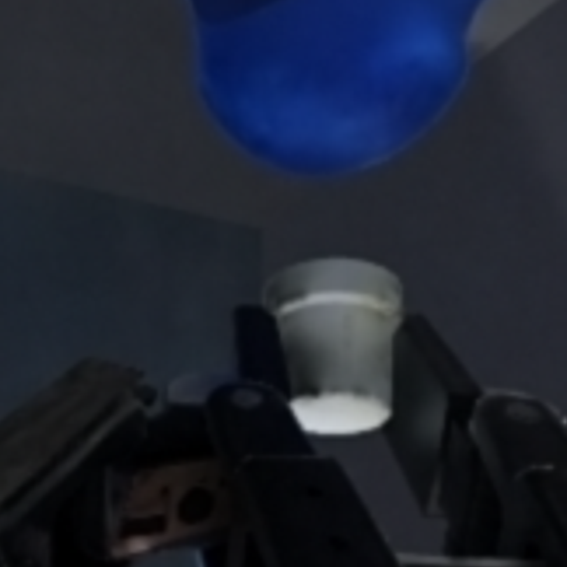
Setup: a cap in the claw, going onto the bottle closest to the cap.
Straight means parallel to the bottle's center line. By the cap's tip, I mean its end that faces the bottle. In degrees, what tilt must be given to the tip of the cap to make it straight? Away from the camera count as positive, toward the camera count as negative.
-7.5°
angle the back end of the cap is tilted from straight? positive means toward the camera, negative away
+7.5°
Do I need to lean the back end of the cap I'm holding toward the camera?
No.
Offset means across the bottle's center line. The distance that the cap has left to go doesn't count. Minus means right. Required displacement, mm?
-2 mm
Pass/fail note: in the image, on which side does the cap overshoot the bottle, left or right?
Left
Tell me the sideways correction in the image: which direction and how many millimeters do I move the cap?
Right, 2 mm
